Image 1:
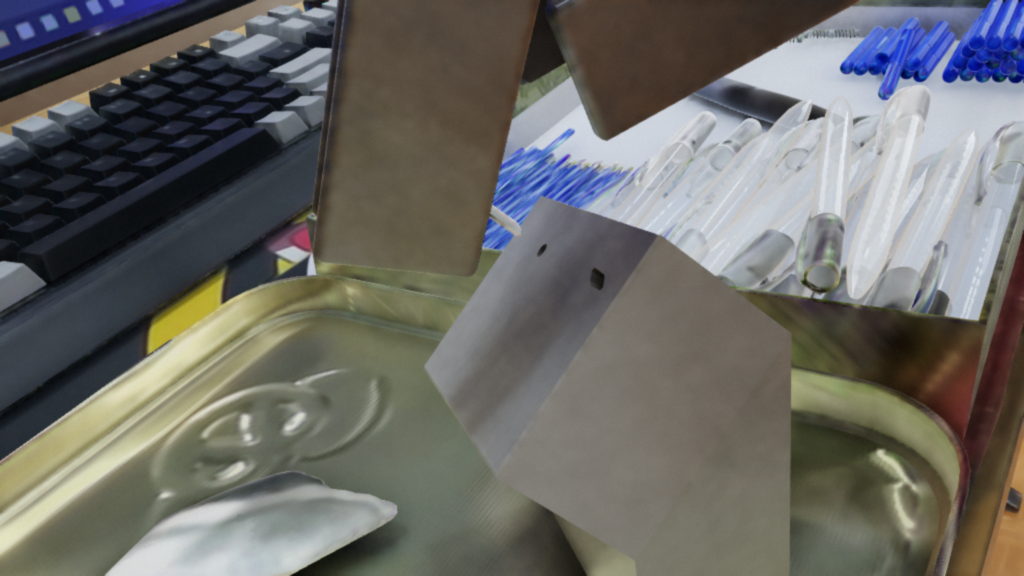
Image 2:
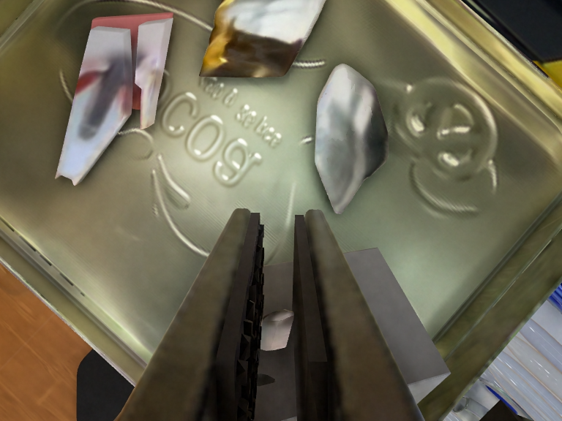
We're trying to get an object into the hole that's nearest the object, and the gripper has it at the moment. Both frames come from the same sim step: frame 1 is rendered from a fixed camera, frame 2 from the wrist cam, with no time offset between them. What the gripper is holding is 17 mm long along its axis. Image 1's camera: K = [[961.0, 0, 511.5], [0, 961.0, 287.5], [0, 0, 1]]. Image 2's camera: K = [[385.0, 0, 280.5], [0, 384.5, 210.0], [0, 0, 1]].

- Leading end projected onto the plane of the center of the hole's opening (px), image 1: [591, 282]
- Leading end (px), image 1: [519, 231]
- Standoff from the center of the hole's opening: 16 mm
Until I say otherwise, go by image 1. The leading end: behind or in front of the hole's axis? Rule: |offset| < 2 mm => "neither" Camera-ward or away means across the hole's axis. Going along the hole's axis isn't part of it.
neither
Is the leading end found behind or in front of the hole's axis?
Behind
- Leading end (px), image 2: [270, 348]
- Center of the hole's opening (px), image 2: [259, 379]
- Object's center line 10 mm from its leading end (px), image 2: [275, 328]
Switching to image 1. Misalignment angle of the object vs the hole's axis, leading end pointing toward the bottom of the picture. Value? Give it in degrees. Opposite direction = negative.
-0.2
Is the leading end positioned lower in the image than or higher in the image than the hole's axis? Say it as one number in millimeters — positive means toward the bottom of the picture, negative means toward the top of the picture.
1
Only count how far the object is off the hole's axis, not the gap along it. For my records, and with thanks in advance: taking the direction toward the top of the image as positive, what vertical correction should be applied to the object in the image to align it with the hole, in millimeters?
+1 mm
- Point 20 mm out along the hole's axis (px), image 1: [507, 214]
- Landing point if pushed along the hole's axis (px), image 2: [263, 374]
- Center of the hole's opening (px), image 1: [597, 278]
